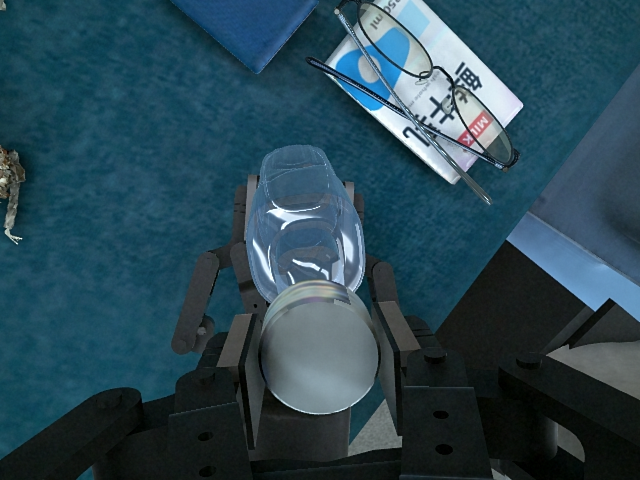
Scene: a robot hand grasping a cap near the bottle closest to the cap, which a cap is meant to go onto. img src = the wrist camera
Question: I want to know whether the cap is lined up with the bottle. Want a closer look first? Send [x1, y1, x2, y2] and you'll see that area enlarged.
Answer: [220, 220, 430, 430]
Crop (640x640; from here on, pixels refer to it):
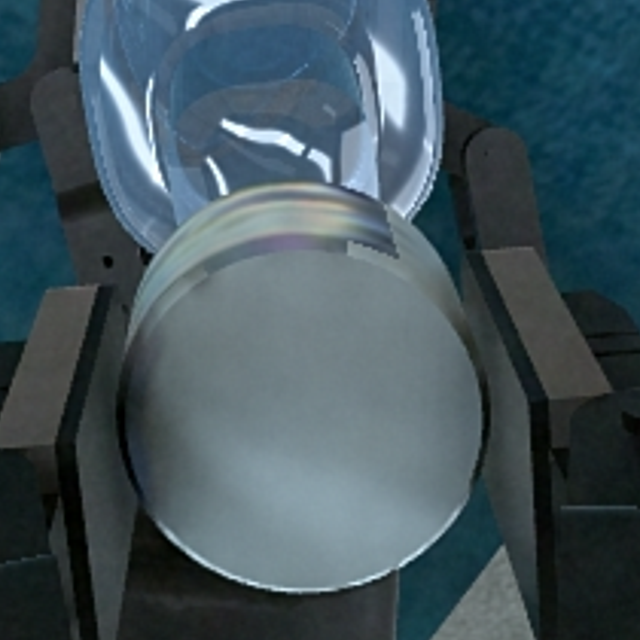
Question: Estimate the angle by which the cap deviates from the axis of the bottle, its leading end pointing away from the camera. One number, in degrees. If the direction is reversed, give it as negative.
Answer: +7
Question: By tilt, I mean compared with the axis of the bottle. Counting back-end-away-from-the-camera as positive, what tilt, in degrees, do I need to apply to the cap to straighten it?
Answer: 7 degrees
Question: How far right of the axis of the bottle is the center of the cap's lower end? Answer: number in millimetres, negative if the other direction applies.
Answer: +0.3
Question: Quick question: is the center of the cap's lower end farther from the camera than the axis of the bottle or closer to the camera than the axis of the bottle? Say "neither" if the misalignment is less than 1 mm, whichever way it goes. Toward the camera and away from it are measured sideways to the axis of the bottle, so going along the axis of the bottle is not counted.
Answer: farther
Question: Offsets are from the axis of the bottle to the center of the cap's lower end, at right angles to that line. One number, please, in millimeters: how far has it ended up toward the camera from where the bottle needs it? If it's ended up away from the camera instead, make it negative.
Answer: -1.7 mm
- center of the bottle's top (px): (274, 182)
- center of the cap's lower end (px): (297, 344)
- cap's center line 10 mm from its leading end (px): (302, 386)
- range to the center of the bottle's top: 19.4 cm
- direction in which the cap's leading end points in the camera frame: [-0.04, -0.22, 0.97]
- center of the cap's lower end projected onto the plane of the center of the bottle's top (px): (278, 195)
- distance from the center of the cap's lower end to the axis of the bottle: 1.8 mm
